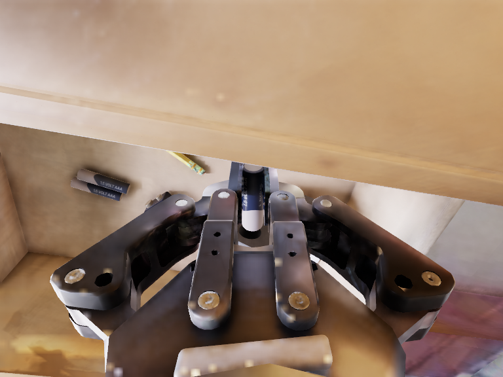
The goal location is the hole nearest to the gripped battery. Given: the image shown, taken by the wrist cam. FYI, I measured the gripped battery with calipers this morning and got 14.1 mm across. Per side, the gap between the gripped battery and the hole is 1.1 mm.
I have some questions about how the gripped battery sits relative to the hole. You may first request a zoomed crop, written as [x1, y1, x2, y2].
[190, 150, 320, 280]
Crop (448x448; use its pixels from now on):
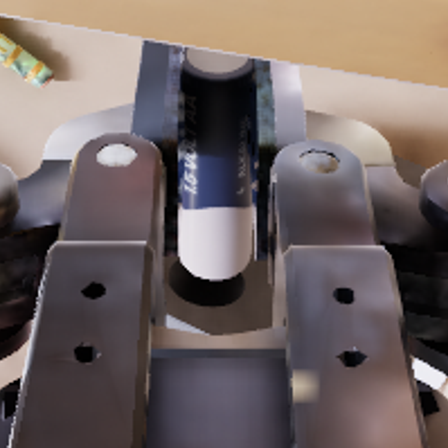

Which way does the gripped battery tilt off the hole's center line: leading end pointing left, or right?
Right

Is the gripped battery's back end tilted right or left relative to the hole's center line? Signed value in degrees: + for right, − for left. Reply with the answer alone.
-7
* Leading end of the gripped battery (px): (215, 257)
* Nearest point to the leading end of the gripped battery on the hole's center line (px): (214, 238)

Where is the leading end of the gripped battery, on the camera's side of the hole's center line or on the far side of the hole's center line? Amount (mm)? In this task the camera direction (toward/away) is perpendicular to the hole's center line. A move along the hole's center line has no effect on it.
6 mm to the camera's side

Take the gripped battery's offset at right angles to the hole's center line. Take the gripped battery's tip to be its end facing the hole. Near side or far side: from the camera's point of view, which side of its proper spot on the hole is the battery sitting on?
Near side
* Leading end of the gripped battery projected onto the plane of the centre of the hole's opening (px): (207, 300)
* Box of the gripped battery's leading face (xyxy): [179, 231, 250, 284]
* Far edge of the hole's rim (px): (210, 255)
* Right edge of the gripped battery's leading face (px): (250, 261)
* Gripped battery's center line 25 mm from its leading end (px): (216, 165)
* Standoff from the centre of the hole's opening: 11 mm

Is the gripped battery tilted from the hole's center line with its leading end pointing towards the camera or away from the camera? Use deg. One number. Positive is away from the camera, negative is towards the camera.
10

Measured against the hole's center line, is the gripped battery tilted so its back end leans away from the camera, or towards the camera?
Towards
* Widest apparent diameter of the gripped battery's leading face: 70 px
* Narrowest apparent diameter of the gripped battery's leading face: 53 px
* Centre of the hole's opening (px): (206, 280)
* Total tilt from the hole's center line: 12 deg
